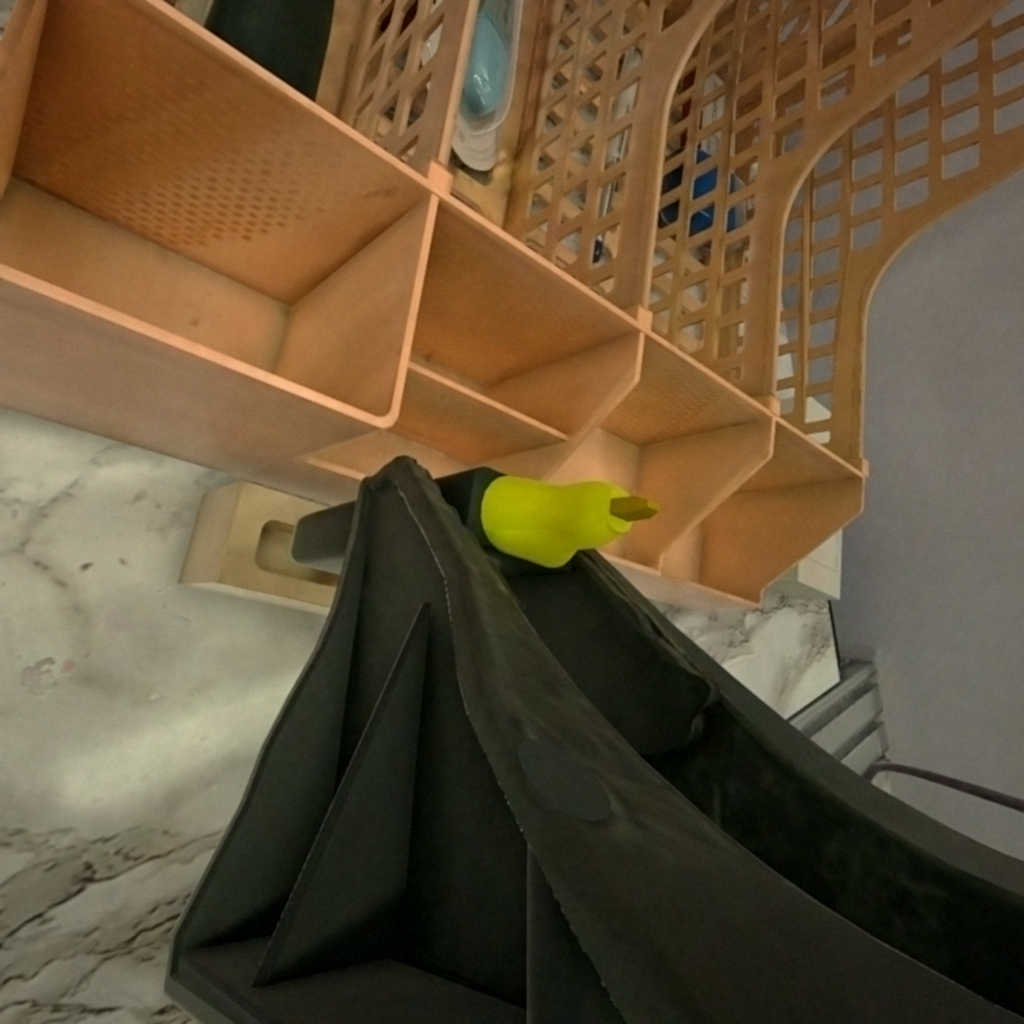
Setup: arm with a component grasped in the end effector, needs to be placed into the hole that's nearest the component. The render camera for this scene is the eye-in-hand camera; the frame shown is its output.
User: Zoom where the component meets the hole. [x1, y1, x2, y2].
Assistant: [70, 240, 590, 760]
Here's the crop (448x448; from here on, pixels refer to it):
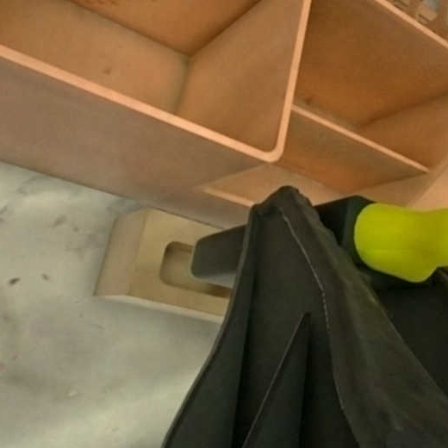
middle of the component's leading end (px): (228,266)
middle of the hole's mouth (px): (202,270)
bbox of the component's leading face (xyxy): [184, 235, 268, 296]
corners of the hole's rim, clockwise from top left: (167,238), (244,260), (235,301), (156,282)
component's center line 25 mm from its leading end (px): (272,260)
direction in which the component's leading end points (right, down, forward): [-0.65, 0.11, 0.75]
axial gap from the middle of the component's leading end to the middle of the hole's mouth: 0.0244 m
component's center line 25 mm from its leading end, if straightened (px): (272,262)
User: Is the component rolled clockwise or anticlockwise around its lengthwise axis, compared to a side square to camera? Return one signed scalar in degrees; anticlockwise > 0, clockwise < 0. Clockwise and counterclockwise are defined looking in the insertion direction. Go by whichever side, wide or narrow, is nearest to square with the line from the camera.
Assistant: -22
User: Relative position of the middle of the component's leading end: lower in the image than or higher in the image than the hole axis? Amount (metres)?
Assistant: 0.0003 m higher
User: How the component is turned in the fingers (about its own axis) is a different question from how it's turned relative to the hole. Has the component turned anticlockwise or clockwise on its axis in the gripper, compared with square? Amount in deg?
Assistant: 1° clockwise
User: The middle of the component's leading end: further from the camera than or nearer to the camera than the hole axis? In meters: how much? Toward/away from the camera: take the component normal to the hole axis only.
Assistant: 0.0028 m nearer
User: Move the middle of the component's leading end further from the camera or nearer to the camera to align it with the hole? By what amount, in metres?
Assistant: 0.0028 m further
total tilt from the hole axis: 1°
